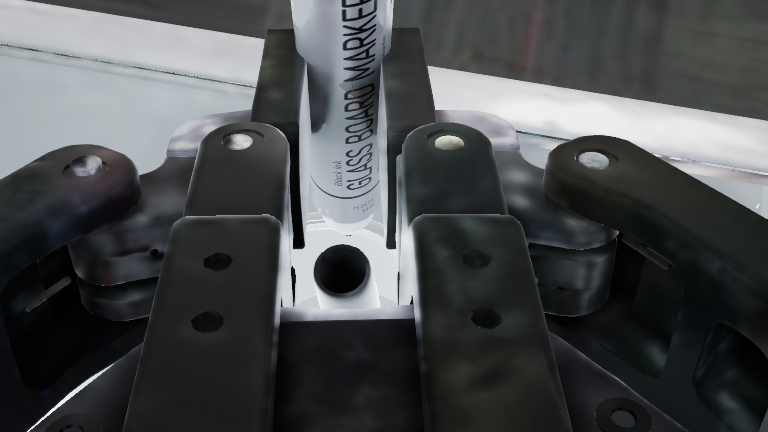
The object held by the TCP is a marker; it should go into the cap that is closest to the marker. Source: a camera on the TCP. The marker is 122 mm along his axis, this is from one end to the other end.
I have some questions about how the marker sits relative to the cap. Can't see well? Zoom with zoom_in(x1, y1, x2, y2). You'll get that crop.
zoom_in(270, 160, 420, 310)
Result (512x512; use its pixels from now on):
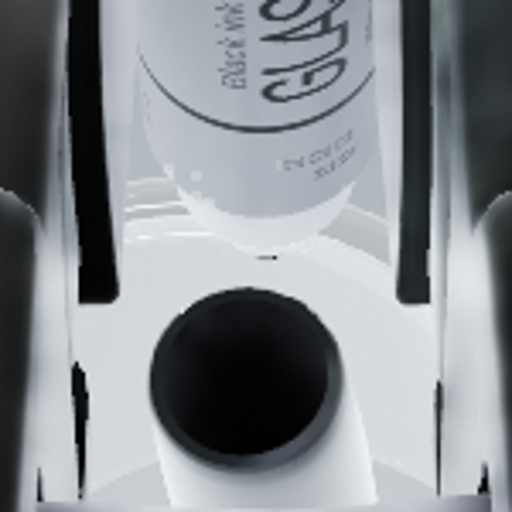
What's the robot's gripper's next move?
Tilt the marker's top 4° left, pivoting on its bottom. Shift the marker 3.8 mm left. Then guide it straight in.
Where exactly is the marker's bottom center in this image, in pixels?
(267, 250)
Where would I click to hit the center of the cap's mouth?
(244, 376)
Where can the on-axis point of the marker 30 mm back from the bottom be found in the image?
(262, 68)
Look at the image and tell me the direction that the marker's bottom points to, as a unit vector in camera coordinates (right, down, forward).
[-0.03, 0.40, 0.92]
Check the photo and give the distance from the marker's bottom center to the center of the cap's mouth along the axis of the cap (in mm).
27.6 mm
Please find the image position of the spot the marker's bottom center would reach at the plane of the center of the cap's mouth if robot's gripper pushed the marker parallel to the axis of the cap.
(294, 379)
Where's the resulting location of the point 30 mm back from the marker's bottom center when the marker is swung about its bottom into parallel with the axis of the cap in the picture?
(229, 72)
